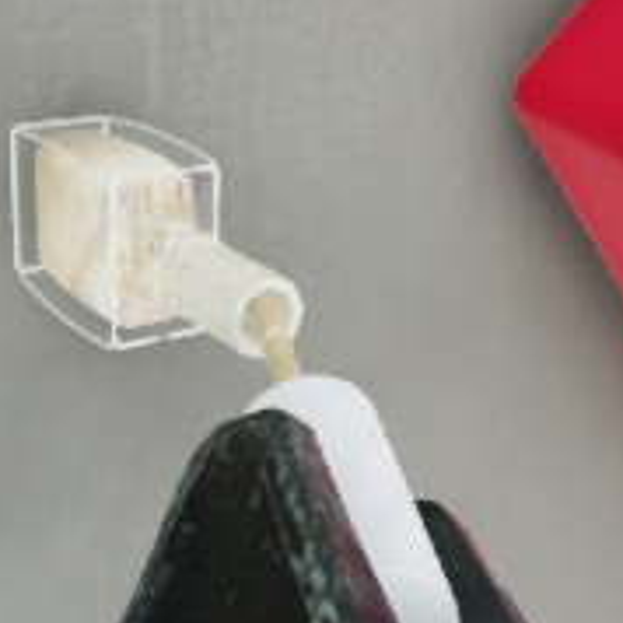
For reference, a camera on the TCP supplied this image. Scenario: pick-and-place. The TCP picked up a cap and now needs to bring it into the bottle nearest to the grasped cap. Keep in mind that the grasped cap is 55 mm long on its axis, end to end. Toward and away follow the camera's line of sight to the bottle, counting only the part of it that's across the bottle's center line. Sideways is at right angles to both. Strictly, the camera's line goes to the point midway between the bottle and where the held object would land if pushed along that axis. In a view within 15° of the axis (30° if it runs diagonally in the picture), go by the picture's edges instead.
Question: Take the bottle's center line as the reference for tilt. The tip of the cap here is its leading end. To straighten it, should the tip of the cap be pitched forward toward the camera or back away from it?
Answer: The tip should be pitched forward toward the camera.
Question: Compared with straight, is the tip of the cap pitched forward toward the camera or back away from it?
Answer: The tip is pitched back away from the camera.
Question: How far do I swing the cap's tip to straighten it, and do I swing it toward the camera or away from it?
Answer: 13°, toward the camera
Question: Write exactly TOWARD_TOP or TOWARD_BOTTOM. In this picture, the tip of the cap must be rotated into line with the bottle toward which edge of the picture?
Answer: TOWARD_BOTTOM
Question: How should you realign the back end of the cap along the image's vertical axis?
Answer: Tilt it up
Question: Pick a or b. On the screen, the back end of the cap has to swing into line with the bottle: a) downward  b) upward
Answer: b
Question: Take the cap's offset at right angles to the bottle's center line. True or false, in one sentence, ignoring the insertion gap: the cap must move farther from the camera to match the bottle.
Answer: True, it must move farther from the camera.
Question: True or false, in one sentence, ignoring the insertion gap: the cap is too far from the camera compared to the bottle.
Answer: False, it is not too far from the camera.
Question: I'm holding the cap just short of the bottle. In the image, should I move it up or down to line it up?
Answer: down
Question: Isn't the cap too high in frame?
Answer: Yes
